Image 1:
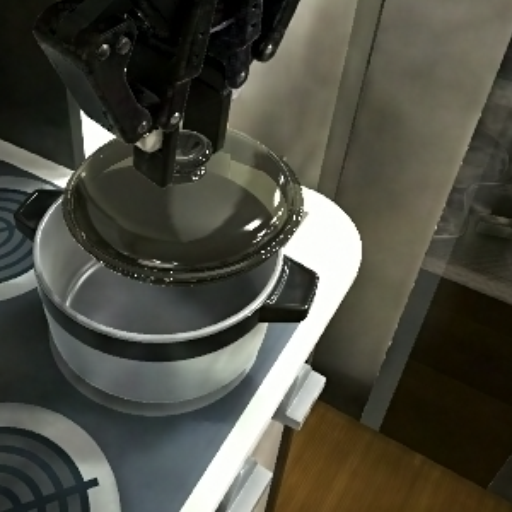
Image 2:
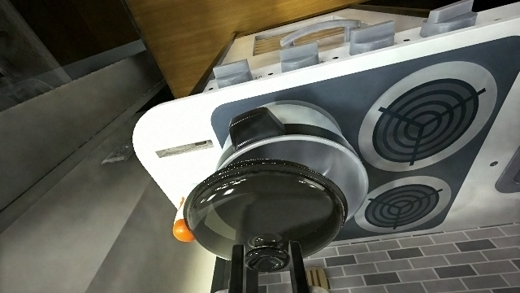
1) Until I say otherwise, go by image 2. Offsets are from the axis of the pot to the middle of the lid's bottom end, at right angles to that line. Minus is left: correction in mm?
19.1 mm
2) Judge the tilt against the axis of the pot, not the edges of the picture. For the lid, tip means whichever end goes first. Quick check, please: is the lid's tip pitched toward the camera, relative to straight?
Yes
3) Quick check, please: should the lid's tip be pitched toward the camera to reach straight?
No
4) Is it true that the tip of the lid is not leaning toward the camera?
No
